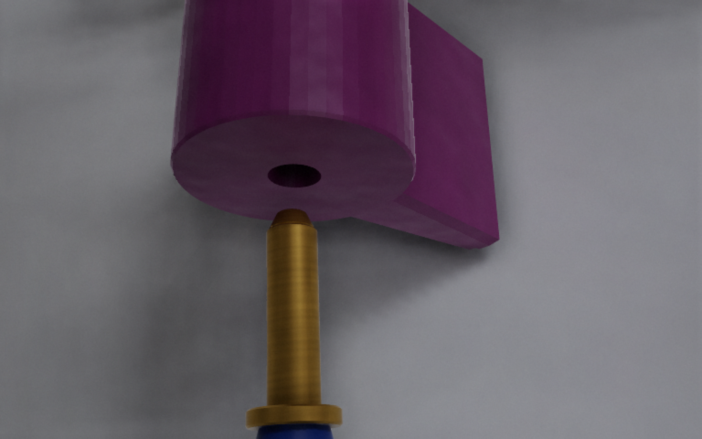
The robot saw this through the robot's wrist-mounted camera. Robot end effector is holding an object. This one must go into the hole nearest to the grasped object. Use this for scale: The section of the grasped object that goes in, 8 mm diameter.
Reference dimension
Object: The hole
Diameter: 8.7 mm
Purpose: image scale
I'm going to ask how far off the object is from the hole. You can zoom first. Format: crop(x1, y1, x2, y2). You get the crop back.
crop(130, 129, 440, 439)
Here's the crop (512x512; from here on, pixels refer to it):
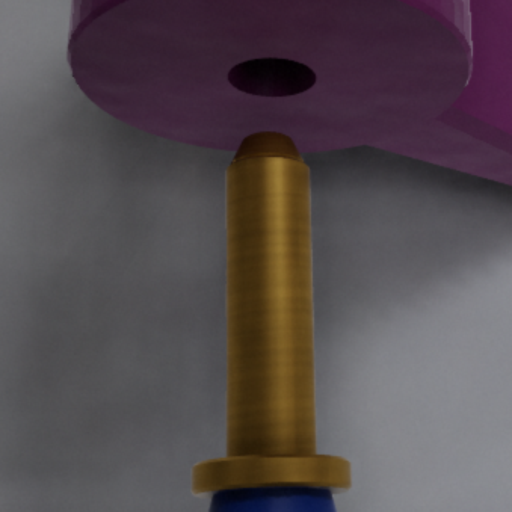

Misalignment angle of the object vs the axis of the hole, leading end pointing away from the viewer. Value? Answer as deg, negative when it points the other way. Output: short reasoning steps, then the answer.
Leading end at (267, 138)
30 mm back along its center line: (271, 458)
If it were straight, that would be at (261, 456)
The difference has a component of 2.6 px away from the viewer
At about 1.82 px/mm, that's 2.6 / 1.82 = 1.4 mm
Its rear end leans asin(1.4 / 30) = 3° that way, so its leading end points toward the viewer
Final answer: -3

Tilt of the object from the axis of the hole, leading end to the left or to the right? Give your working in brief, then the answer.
Leading end at (267, 138)
30 mm back along its center line: (271, 458)
If it were straight, that would be at (261, 456)
The difference has a component of 10.4 px to the right
At about 11.47 px/mm, that's 10.4 / 11.47 = 0.9 mm
Its rear end leans asin(0.9 / 30) = 2° that way, so its leading end points to the left
Final answer: left

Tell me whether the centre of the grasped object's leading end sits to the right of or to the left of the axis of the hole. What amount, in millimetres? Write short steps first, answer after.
Leading end at (267, 138), hole at (272, 78)
Gap along the axis ≈ 6.4 mm
Pushed straight in, it lands at (268, 78)
Its miss has a component of 3.3 px to the left
Scale that way ≈ 10.22 px/mm
Offset = 3.3 / 10.22 = 0.3 mm
Final answer: left, 0.3 mm

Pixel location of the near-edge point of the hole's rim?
(272, 57)

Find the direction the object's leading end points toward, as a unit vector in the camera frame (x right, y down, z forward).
[-0.04, -0.94, 0.34]

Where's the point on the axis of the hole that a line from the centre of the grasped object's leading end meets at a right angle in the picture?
(270, 138)
